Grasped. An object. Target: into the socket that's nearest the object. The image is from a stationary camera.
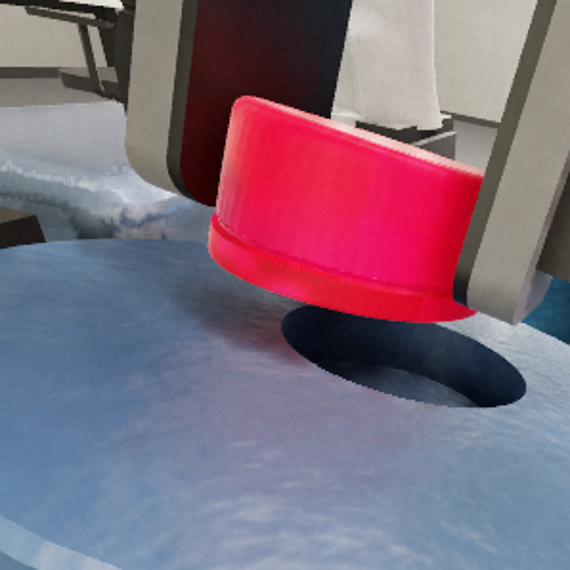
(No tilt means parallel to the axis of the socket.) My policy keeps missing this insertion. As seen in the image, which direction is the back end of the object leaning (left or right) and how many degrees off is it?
Left, 3 degrees
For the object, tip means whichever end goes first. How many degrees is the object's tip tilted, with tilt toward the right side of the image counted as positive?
3°
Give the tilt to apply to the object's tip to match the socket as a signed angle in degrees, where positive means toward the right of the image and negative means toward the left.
-3°
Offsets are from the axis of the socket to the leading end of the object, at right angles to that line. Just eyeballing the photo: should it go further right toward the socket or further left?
It should go further right.
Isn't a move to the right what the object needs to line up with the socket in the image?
Yes
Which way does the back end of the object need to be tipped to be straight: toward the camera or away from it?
The back end needs to be tipped away from the camera.
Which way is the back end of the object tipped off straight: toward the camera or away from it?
The back end is tipped toward the camera.
